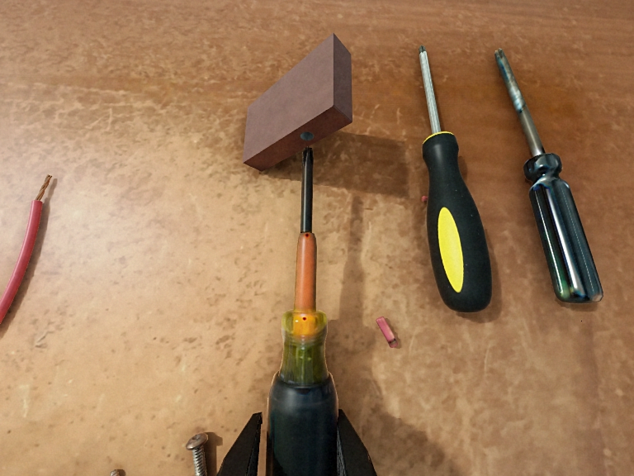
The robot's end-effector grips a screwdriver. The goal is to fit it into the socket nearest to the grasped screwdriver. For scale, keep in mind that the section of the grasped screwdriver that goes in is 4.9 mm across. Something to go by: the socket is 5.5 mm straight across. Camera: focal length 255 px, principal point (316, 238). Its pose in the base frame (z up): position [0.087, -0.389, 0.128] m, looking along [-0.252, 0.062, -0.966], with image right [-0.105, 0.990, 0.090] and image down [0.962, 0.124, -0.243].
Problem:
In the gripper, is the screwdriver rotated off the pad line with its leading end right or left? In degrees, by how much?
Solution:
right, 1°

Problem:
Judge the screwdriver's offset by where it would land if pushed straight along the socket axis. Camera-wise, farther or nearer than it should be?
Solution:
Farther

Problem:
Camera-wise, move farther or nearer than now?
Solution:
Nearer

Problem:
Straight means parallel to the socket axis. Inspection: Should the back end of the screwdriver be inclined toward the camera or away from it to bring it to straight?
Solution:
The back end should be inclined 6° toward the camera.

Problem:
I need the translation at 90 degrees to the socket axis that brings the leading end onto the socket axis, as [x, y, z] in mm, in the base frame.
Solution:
[0.1, -0.7, 2.2]

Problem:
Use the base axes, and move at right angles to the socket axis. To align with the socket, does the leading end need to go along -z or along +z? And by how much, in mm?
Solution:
+z, 2 mm

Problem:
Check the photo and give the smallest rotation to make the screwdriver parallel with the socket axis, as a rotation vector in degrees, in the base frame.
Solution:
[0, -6, 0]

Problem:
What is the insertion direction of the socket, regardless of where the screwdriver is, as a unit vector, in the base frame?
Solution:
[-1.00, -0.09, 0.00]

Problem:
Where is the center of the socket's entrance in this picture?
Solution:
(307, 136)

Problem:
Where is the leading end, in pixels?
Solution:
(308, 147)

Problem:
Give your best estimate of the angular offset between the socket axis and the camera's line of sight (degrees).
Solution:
54°

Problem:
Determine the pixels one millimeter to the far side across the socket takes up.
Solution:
1.5

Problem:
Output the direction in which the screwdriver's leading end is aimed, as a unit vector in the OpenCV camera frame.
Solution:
[0.02, -0.99, 0.15]

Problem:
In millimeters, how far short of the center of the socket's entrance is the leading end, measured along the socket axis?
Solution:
4 mm

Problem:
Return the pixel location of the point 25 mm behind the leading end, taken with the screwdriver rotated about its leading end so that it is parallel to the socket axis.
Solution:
(306, 202)

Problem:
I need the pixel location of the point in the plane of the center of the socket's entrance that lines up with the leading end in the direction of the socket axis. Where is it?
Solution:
(308, 139)
